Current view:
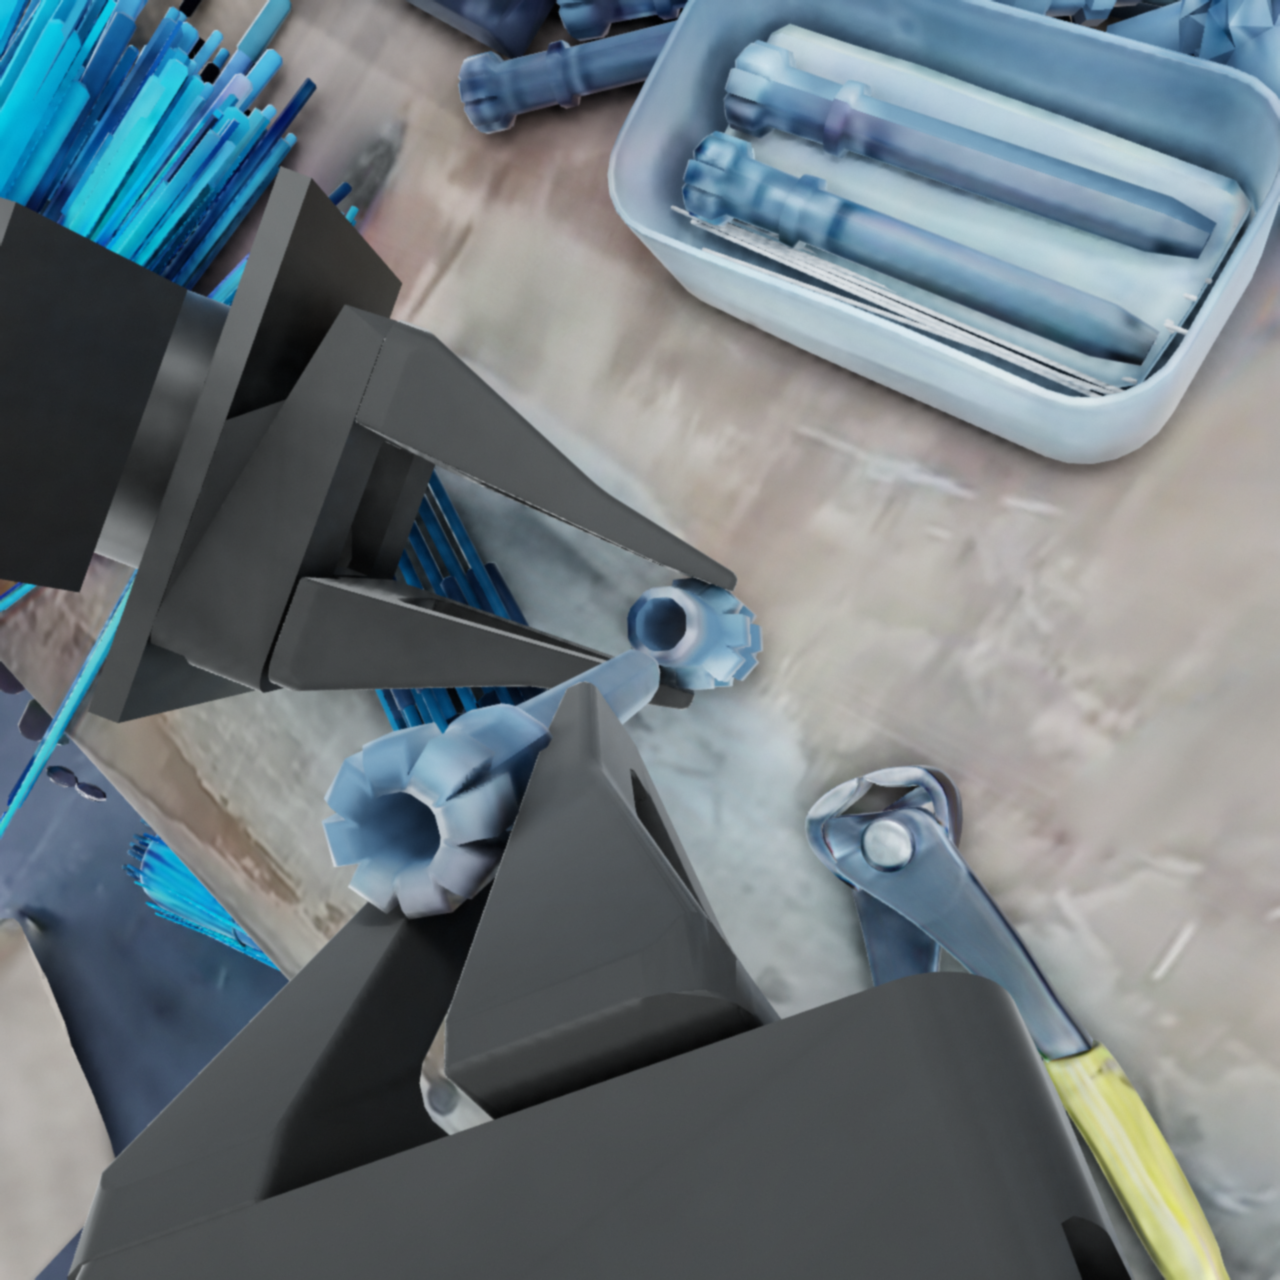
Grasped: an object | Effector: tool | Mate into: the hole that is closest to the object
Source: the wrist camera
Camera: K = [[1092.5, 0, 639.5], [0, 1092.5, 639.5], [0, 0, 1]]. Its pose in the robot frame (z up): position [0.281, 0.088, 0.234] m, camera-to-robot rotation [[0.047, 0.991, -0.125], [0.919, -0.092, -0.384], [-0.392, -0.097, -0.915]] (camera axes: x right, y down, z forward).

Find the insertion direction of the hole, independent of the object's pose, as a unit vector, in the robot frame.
[0.00, 0.00, -1.00]

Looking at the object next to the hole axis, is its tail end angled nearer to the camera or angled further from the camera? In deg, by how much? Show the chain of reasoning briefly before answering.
Leading end at (641, 670)
50 mm back along its center line: (559, 725)
If it were straight, that would be at (502, 645)
The difference has a component of 66.6 px nearer to the camera
At about 6.33 px/mm, that's 66.6 / 6.33 = 10.5 mm
Its tail end leans asin(10.5 / 50) = 12° that way, so its leading end points further from the camera
So: 12° nearer

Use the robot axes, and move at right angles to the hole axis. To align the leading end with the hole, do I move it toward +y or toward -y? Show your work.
Move toward the bottom of the picture ≈ -9.3 mm, along [0.95, -0.30, 0.00]
Move further from the camera ≈ 2.2 mm, along [-0.30, -0.95, 0.00]
y: -9.3 × -0.3 + 2.2 × -0.95 = 0.7 mm
So: +y

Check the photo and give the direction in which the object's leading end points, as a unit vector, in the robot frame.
[-0.23, -0.15, -0.96]

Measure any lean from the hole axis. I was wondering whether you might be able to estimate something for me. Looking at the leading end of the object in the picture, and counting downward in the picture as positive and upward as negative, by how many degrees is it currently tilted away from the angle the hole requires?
-10°

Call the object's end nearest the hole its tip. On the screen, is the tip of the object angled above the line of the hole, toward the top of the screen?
Yes

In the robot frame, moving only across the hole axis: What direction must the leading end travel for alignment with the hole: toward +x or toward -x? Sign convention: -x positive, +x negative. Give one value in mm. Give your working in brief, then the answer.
Move toward the bottom of the picture ≈ -9.3 mm, along [0.95, -0.30, 0.00]
Move further from the camera ≈ 2.2 mm, along [-0.30, -0.95, 0.00]
x: -9.3 × 0.95 + 2.2 × -0.3 = -9.5 mm
So: 9.5

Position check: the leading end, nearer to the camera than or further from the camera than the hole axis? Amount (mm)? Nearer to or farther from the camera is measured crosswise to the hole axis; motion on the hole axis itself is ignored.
2.2 mm nearer

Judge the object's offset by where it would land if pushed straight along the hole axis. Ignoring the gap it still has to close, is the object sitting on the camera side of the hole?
Yes

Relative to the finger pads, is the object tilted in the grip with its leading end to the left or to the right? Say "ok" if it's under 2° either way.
Right

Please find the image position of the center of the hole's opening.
(660, 624)

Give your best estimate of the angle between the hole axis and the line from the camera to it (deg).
23

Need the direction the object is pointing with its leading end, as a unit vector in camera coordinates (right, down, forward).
[0.23, -0.12, 0.97]

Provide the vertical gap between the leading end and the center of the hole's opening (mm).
8.7

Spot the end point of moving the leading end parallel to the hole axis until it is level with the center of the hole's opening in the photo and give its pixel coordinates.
(659, 674)

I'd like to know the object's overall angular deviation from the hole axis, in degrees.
16
